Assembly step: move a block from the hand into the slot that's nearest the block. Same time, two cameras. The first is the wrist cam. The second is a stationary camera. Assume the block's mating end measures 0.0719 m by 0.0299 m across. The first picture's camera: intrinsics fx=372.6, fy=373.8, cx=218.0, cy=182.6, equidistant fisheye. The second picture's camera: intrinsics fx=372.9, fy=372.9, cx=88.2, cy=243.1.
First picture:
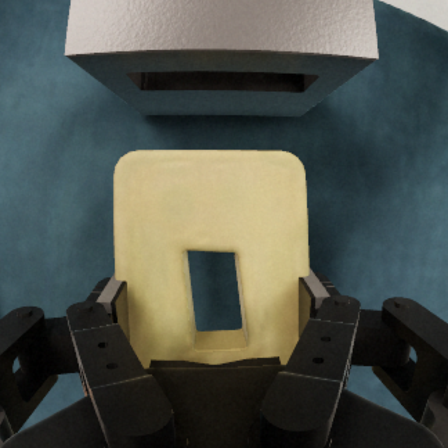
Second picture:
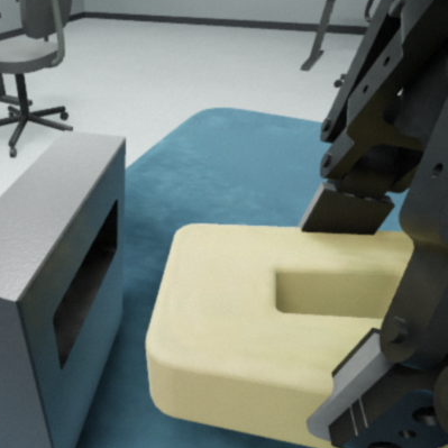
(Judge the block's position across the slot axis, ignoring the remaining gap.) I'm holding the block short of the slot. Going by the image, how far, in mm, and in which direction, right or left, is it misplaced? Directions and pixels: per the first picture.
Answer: 4.8 mm, left
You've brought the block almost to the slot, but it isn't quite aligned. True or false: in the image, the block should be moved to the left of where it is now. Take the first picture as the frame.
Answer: False
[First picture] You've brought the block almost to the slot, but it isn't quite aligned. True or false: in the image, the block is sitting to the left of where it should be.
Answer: True
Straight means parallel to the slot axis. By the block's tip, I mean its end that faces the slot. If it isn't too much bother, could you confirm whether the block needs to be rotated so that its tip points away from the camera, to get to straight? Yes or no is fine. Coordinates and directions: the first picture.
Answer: No
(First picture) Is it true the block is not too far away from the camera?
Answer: No
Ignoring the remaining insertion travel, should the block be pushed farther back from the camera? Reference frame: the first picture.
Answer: No.
